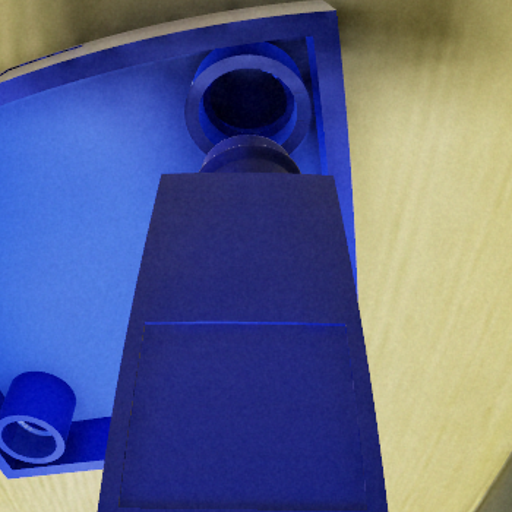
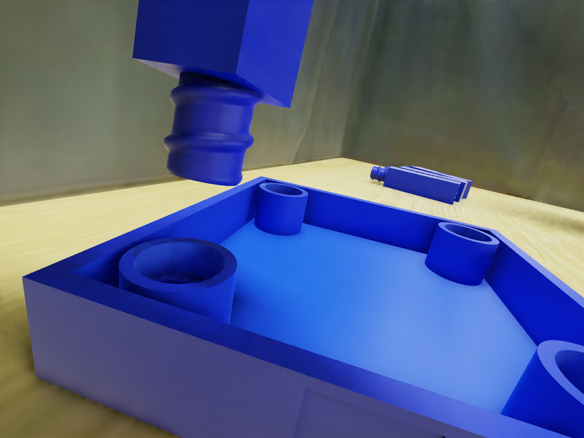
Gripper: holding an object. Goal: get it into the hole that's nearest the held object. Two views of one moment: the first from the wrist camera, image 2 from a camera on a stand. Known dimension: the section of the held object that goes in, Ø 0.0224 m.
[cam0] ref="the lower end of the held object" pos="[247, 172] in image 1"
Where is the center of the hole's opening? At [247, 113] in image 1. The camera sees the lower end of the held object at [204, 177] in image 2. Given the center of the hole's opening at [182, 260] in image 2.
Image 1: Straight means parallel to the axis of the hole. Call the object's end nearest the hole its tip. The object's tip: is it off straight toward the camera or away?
Toward, by 7.7°.
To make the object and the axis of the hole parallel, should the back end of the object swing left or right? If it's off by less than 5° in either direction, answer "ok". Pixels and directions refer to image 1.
ok
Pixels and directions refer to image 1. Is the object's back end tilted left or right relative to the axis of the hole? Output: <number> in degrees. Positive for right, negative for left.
-0.3
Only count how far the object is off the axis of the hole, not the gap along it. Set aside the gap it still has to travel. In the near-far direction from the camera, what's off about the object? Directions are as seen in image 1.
It's too far from the camera.
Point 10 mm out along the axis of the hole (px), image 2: [184, 228]
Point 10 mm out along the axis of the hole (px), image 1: [247, 125]
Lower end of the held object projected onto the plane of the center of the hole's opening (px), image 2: [198, 252]
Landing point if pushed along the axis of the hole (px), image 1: [247, 138]
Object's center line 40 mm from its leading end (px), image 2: [231, 25]
